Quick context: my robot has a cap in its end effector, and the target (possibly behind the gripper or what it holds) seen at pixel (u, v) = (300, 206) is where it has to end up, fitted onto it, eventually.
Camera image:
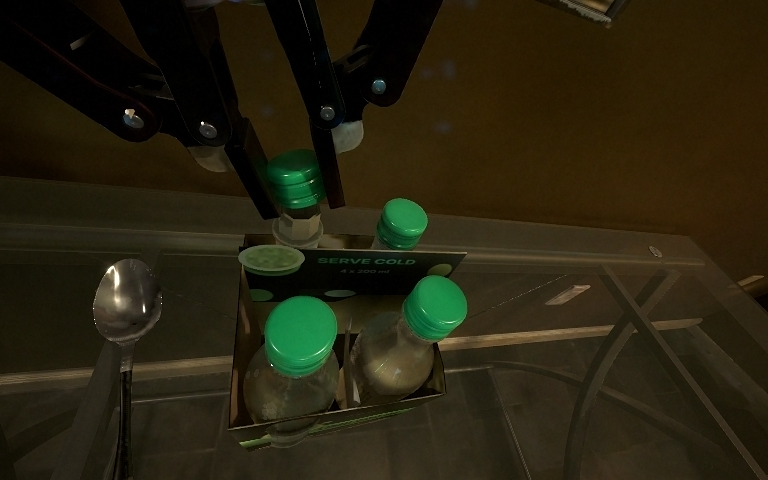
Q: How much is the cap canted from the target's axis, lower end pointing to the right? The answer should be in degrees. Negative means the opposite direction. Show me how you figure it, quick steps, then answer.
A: Lower end at (304, 193)
10 mm back along its center line: (298, 174)
If it were straight, that would be at (306, 177)
The difference has a component of 8.0 px to the left
At about 2.32 px/mm, that's 8.0 / 2.32 = 3.4 mm
Its top leans asin(3.4 / 10) = 20° that way, so its lower end points to the right
=> 20

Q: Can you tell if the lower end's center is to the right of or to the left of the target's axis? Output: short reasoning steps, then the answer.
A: Lower end at (304, 193), target at (300, 206)
Gap along the axis ≈ 6.9 mm
Pushed straight on, it lands at (303, 203)
Its miss has a component of 2.8 px to the right
Scale that way ≈ 2.13 px/mm
Offset = 2.8 / 2.13 = 1.3 mm
=> right

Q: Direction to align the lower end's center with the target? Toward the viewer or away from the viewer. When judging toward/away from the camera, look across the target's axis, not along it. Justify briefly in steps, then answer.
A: Lower end at (304, 193), target at (300, 206)
Gap along the axis ≈ 6.9 mm
Pushed straight on, it lands at (303, 203)
Its miss has a component of 3.3 px away from the viewer
Scale that way ≈ 1.45 px/mm
Offset = 3.3 / 1.45 = 2.3 mm
=> toward

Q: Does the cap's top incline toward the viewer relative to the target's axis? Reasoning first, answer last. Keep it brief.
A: Lower end at (304, 193)
10 mm back along its center line: (298, 174)
If it were straight, that would be at (306, 177)
The difference has a component of 2.6 px away from the viewer
At about 1.44 px/mm, that's 2.6 / 1.44 = 1.8 mm
Its top leans asin(1.8 / 10) = 10° that way, so its lower end points toward the viewer
=> no

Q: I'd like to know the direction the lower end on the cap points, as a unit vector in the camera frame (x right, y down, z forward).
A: [0.09, 0.74, 0.66]

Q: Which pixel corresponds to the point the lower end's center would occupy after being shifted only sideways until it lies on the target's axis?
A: (301, 196)

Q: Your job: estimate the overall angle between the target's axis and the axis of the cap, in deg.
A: 23 degrees
